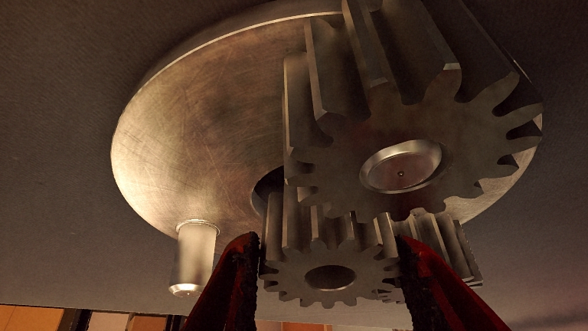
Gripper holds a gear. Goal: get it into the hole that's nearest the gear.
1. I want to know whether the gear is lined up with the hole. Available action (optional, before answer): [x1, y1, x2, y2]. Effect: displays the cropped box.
[180, 71, 440, 331]
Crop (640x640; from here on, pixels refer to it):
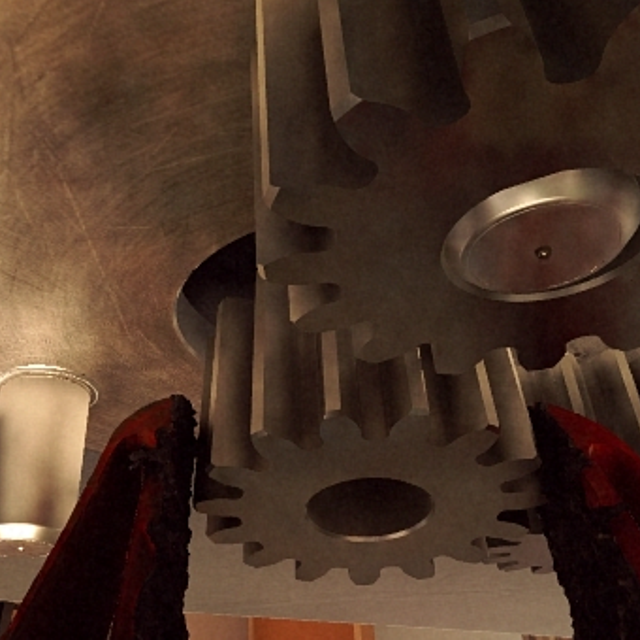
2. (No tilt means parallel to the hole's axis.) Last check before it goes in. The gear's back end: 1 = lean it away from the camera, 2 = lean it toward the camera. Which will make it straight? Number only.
1
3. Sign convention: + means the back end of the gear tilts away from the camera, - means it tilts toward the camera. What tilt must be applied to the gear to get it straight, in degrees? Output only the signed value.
+11
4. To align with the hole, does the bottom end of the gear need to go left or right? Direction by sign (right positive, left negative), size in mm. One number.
-0.5
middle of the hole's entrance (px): [347, 317]
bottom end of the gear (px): [354, 346]
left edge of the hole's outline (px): [179, 335]
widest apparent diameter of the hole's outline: 347 px
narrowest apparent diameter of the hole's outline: 175 px
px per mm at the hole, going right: 6.7
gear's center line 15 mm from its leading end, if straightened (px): [365, 447]
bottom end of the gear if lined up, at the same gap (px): [350, 345]
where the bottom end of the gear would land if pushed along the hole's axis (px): [350, 318]
